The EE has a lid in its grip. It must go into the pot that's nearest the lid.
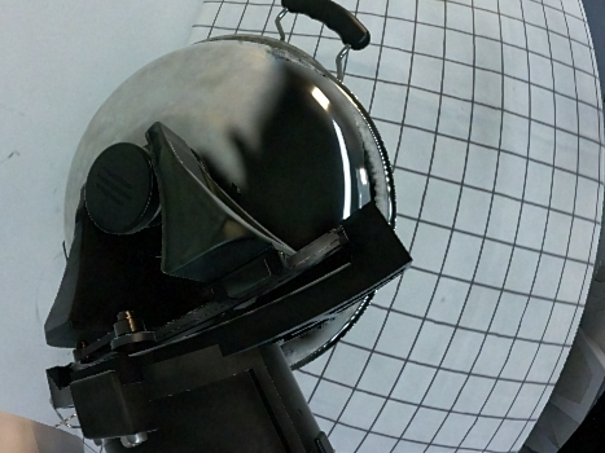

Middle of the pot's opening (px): (206, 160)
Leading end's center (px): (203, 206)
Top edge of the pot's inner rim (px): (258, 37)
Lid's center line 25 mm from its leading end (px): (181, 201)
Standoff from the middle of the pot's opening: 42.4 mm
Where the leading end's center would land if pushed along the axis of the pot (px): (230, 212)
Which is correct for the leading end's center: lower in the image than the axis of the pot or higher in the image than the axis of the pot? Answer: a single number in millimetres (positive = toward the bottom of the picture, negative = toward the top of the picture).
+29.4
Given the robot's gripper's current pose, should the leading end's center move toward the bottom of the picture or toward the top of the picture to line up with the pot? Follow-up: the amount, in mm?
Up, 29.4 mm
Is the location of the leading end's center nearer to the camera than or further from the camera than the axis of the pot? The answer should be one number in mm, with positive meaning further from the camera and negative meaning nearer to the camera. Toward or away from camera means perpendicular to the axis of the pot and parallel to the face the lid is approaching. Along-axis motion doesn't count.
-34.2
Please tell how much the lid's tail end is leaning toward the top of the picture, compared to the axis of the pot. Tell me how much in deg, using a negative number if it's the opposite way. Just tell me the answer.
0
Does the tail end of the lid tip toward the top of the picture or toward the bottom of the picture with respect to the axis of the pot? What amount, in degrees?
0°
